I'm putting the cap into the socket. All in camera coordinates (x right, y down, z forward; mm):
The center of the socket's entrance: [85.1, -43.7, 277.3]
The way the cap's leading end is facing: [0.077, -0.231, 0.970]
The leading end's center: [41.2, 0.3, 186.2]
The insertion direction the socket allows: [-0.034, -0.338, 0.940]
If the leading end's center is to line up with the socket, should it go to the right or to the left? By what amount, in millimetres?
Right, 47 mm

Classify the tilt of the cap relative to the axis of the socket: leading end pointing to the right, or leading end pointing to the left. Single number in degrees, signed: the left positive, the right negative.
-6

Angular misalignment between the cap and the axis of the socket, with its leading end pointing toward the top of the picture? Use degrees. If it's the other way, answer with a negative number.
-6

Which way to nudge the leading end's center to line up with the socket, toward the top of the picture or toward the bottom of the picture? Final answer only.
Up
